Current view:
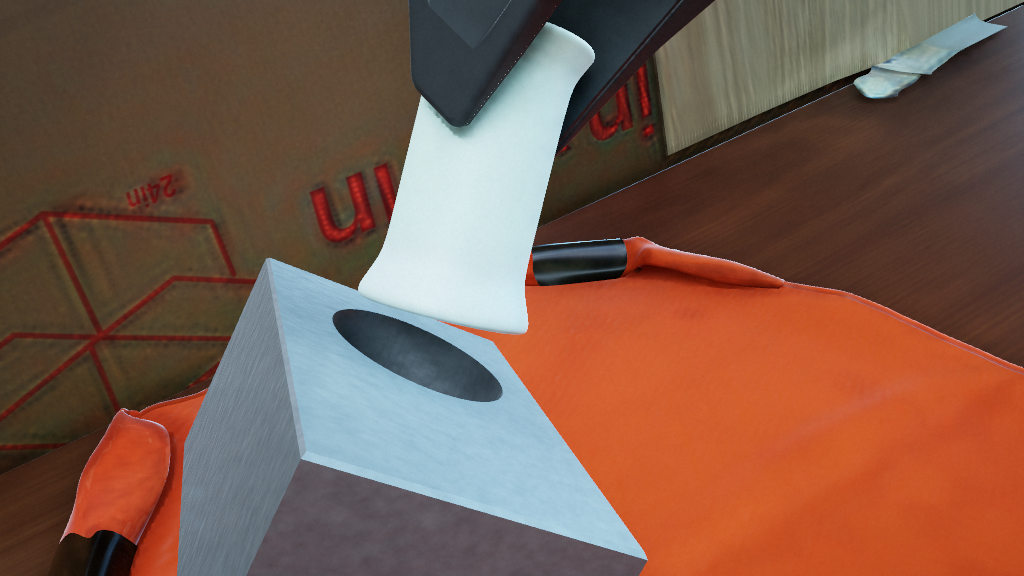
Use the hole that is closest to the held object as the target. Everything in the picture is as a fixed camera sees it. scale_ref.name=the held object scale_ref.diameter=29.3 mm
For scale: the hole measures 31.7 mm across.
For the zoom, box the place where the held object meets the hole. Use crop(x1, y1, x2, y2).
crop(260, 0, 700, 440)
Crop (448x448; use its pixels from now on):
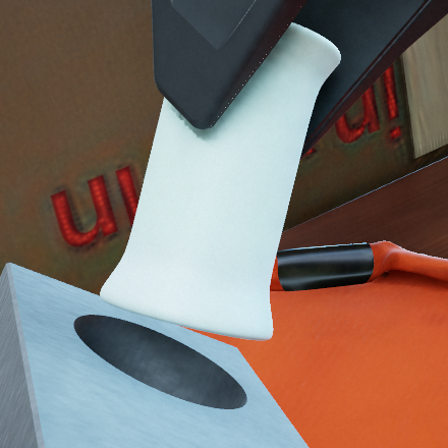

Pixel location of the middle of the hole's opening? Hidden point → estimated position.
(162, 359)

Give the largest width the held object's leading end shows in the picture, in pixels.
177

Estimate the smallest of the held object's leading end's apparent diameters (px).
13

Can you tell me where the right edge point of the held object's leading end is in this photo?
(270, 341)

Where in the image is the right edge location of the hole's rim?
(247, 400)

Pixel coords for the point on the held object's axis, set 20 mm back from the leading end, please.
(213, 203)

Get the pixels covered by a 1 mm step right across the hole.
6.0

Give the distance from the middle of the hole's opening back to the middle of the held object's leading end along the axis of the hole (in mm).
7.8

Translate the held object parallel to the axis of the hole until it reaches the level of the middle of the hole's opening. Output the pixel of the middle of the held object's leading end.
(165, 361)

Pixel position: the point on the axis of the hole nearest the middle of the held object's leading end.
(181, 319)

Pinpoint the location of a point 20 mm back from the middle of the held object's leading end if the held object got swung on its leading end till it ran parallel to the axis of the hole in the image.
(237, 212)

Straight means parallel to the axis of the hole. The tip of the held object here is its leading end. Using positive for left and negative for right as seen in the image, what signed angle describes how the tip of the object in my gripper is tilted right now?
-12°

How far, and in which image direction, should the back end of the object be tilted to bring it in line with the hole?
12° to the right

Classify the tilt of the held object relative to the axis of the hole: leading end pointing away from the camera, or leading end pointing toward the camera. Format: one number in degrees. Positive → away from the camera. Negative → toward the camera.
-9

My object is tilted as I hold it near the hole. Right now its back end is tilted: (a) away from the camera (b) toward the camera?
a
